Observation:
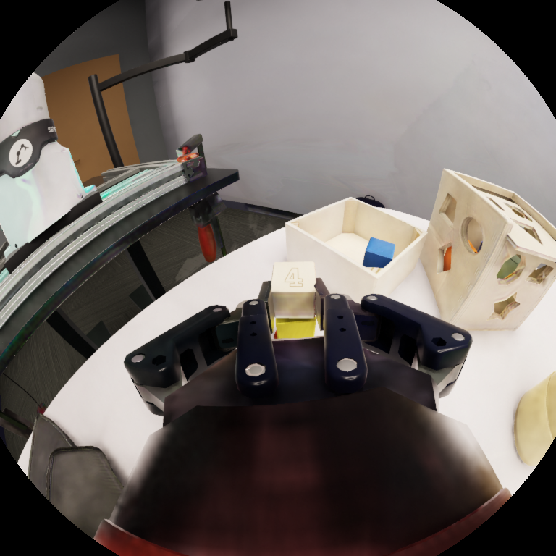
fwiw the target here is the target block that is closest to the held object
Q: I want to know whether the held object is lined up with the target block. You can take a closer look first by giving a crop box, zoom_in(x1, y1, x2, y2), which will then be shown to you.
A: zoom_in(250, 250, 350, 350)
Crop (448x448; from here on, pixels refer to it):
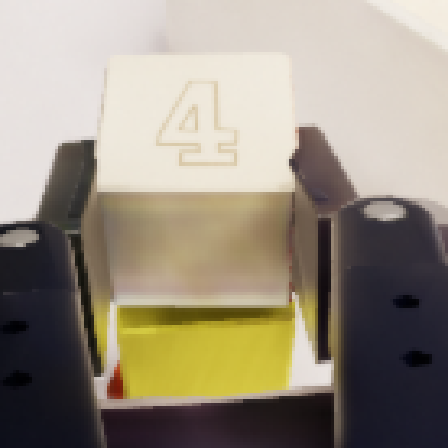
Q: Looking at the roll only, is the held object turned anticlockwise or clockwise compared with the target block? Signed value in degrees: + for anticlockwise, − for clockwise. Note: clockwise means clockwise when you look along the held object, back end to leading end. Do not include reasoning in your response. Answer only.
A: -5.7
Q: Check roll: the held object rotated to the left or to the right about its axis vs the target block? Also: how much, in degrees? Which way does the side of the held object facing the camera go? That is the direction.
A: 5.7° left
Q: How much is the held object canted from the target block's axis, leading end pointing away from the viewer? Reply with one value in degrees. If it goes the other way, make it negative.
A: 1.0
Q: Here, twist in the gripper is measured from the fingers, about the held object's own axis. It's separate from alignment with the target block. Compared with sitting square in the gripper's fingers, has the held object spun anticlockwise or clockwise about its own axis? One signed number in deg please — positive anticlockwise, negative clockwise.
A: -4.8
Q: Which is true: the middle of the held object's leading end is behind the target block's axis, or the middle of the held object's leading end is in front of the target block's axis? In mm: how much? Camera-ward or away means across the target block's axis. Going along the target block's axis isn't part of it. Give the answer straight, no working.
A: 0 mm
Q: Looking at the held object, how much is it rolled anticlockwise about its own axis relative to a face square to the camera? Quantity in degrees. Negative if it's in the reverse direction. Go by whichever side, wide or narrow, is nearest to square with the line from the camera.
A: -3.2
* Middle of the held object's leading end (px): (202, 238)
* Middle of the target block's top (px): (200, 255)
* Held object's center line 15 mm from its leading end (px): (199, 177)
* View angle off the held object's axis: 39.7°
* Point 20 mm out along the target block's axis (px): (198, 174)
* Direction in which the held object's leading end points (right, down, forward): [0.09, 0.72, 0.69]
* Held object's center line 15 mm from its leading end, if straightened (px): (201, 176)
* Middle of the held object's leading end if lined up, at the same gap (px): (199, 237)
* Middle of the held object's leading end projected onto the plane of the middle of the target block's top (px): (203, 256)
